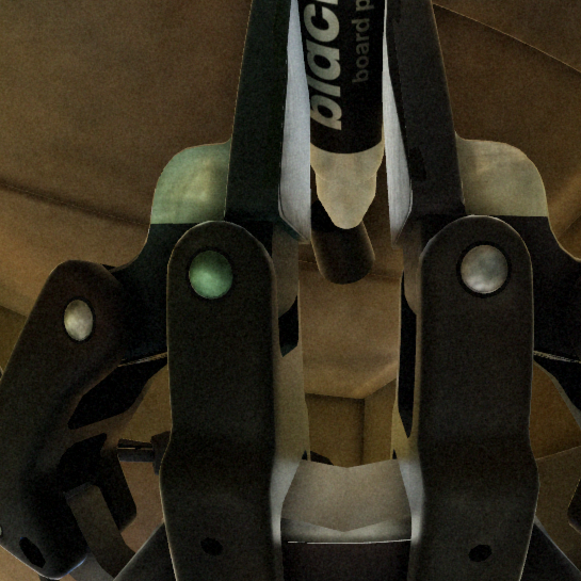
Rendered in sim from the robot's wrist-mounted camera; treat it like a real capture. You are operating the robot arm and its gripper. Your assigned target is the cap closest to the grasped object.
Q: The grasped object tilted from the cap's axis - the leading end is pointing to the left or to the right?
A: Left

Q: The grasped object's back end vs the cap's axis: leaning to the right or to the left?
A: Right

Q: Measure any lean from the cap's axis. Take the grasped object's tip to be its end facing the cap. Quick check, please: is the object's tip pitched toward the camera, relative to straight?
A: No

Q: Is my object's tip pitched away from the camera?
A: Yes.

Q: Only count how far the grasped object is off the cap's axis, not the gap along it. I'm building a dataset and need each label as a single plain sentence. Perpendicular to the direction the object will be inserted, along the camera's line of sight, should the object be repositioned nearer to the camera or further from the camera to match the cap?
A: It should be repositioned further from the camera.

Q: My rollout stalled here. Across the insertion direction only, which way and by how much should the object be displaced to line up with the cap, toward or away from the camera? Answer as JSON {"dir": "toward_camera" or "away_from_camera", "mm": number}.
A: {"dir": "away_from_camera", "mm": 7}
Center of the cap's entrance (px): (331, 213)
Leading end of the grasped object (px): (346, 217)
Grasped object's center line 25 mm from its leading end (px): (345, 141)
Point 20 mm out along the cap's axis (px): (314, 159)
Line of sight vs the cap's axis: 45°
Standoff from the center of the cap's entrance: 0.4 cm
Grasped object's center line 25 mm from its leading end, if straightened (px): (325, 141)
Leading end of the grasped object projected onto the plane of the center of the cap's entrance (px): (349, 227)
